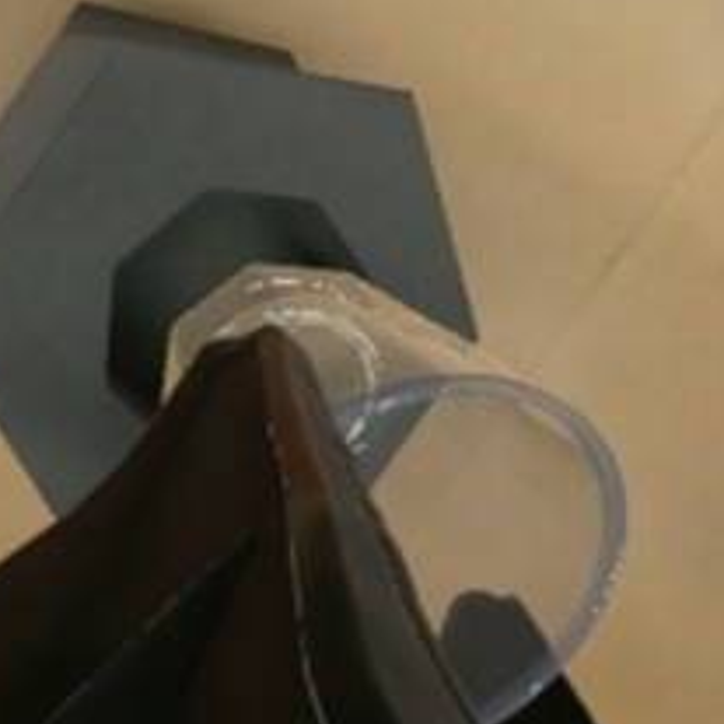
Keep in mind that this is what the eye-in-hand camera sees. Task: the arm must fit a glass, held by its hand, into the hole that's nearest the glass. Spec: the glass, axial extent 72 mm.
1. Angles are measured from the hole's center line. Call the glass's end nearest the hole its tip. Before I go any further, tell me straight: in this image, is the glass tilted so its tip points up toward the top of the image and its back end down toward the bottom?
Yes
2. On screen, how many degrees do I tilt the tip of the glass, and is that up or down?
4°, down
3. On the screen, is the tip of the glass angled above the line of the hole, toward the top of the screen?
Yes
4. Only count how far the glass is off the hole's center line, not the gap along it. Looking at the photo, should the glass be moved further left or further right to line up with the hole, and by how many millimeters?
Further left, 4.0 mm
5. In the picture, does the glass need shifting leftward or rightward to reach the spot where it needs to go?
It needs shifting leftward.
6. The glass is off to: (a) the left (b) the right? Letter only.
b
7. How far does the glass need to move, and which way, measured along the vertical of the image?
7.5 mm toward the top
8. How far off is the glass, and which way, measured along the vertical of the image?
7.5 mm toward the bottom
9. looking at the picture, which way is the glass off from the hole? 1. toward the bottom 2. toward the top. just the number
1
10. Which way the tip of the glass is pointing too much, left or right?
It points too much to the right.
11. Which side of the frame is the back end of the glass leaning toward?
Left
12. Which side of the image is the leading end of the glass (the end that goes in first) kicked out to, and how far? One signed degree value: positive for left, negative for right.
-7°
